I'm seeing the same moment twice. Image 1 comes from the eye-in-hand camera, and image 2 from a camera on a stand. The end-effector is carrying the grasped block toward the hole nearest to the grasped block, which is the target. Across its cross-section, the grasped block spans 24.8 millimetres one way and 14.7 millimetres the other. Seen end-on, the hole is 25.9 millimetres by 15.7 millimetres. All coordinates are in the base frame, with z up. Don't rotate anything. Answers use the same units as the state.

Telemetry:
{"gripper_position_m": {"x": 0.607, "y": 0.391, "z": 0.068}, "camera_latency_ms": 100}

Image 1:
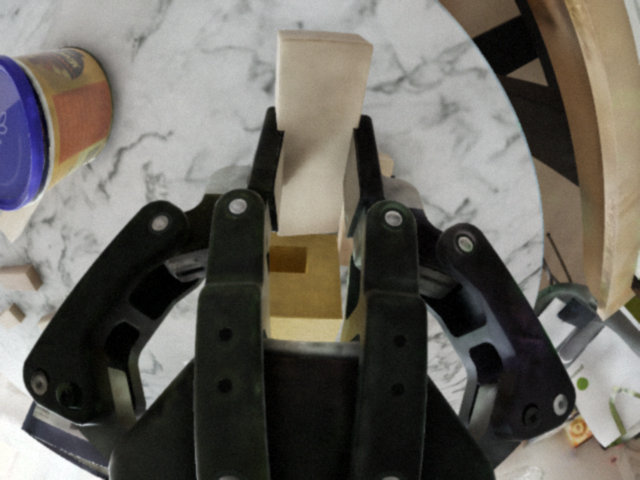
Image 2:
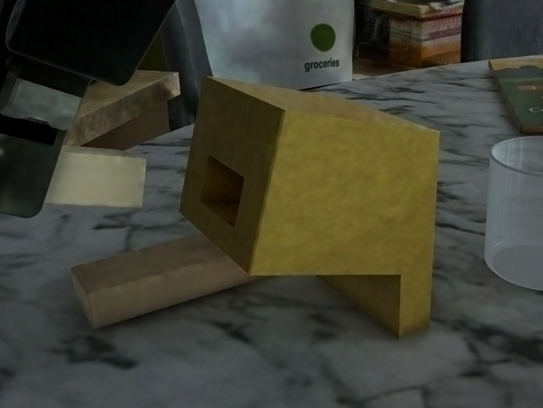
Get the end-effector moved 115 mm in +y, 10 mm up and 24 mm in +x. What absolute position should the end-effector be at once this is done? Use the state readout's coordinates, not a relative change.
{"x": 0.631, "y": 0.506, "z": 0.078}
